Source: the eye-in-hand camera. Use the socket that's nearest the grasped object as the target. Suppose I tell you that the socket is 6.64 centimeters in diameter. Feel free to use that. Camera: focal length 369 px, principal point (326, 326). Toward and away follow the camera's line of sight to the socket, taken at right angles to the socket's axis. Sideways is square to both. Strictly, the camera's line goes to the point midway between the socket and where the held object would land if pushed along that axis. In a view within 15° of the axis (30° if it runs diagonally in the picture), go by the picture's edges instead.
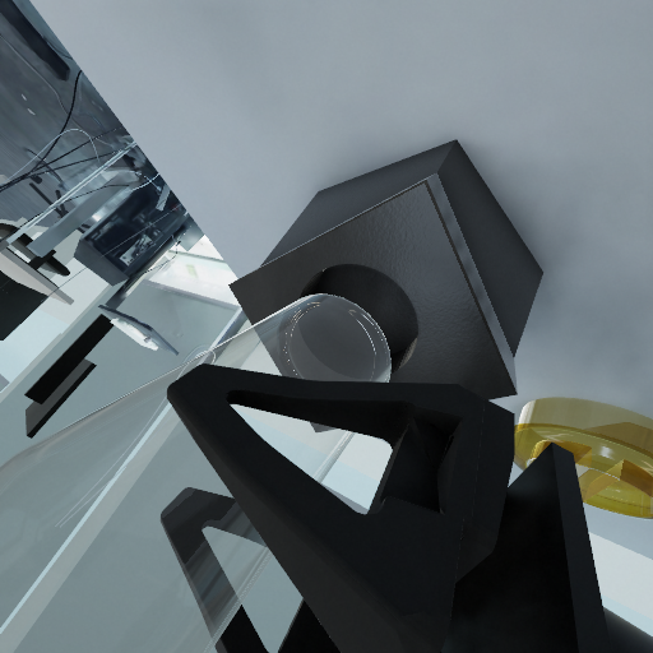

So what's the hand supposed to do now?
Swing the grasped object's tail end 7° right, pivoting on its leading end. Move the grasped object 0.5 mm right and 14.0 mm to the near side. Then slide it straight in.
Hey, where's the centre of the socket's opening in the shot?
(354, 325)
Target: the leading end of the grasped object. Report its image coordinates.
(333, 352)
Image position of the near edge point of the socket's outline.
(389, 277)
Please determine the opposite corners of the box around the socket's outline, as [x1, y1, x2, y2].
[297, 264, 417, 379]
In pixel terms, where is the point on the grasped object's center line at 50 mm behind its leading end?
(278, 402)
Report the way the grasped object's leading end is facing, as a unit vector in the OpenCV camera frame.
[0.47, -0.35, 0.81]
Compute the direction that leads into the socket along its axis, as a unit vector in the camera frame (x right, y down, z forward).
[0.37, -0.42, 0.83]
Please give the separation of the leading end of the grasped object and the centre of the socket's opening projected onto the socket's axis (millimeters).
11.3 mm
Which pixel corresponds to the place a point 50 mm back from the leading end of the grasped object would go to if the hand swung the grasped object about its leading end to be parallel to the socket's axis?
(289, 410)
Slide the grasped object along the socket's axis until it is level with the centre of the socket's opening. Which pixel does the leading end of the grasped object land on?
(340, 342)
